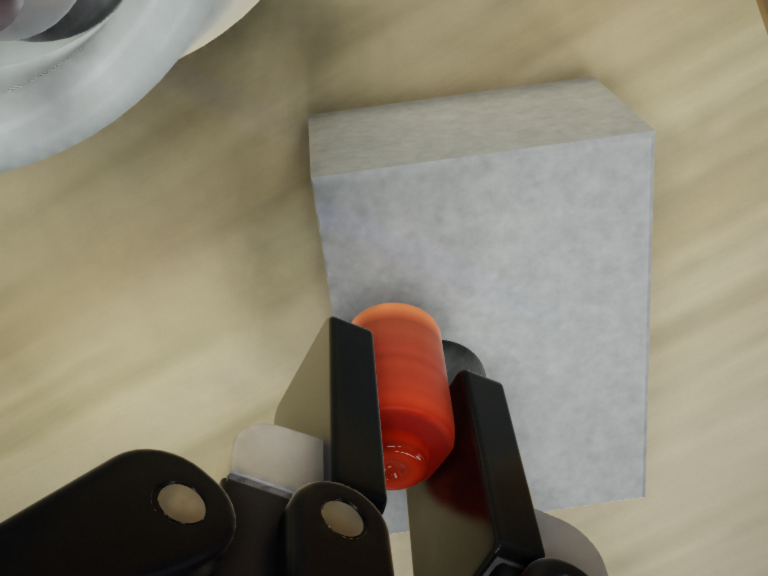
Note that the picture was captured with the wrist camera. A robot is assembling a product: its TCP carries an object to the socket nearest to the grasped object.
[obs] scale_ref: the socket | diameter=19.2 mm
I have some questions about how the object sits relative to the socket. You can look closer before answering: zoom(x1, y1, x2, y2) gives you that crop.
zoom(270, 140, 640, 510)
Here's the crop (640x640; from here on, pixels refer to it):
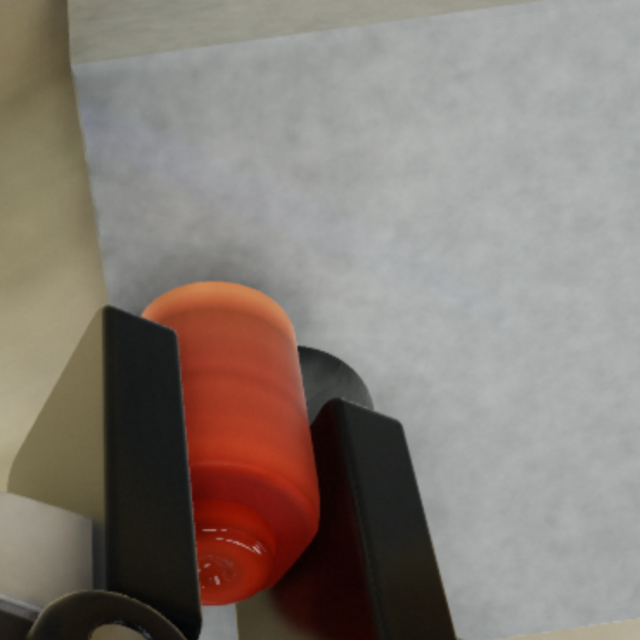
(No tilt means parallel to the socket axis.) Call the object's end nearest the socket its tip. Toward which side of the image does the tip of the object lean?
Right
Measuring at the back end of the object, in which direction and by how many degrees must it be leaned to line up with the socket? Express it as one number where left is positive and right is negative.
-8°
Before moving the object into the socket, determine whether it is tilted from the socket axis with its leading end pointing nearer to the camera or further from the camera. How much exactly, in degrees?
nearer, 12°
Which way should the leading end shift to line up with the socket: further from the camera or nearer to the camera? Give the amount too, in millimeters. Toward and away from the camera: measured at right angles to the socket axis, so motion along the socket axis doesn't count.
further, 13.1 mm
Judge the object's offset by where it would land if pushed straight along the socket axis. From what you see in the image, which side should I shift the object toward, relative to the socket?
The right
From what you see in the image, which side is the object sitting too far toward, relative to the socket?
The left
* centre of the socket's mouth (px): (281, 426)
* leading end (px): (214, 339)
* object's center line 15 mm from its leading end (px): (212, 455)
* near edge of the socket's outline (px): (265, 347)
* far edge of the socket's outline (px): (296, 501)
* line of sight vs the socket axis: 34°
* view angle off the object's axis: 44°
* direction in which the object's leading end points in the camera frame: [0.02, -0.65, 0.76]
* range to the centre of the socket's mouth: 16.3 cm
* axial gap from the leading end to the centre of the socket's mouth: 2.2 mm
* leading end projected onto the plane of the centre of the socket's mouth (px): (212, 328)
